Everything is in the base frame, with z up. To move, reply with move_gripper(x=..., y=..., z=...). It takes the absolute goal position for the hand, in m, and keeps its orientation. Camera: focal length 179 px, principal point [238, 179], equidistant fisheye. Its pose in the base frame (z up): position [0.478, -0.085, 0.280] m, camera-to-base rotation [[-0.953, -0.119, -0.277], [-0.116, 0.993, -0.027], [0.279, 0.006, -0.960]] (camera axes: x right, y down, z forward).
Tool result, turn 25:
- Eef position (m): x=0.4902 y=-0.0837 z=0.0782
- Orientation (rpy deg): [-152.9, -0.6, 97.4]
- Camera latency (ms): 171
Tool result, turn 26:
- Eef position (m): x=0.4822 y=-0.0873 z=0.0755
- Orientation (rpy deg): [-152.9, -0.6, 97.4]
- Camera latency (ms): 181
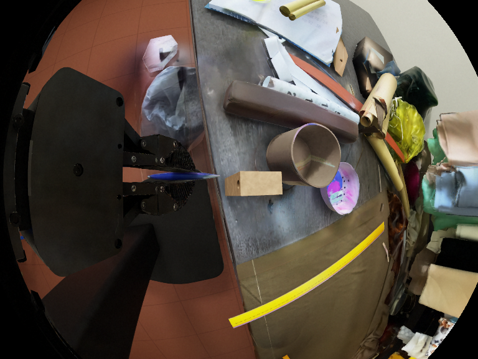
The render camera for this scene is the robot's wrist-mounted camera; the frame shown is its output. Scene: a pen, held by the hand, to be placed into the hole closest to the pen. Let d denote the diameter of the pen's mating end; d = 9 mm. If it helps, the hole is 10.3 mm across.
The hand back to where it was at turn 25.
move_gripper(x=0.4902, y=-0.0837, z=0.0782)
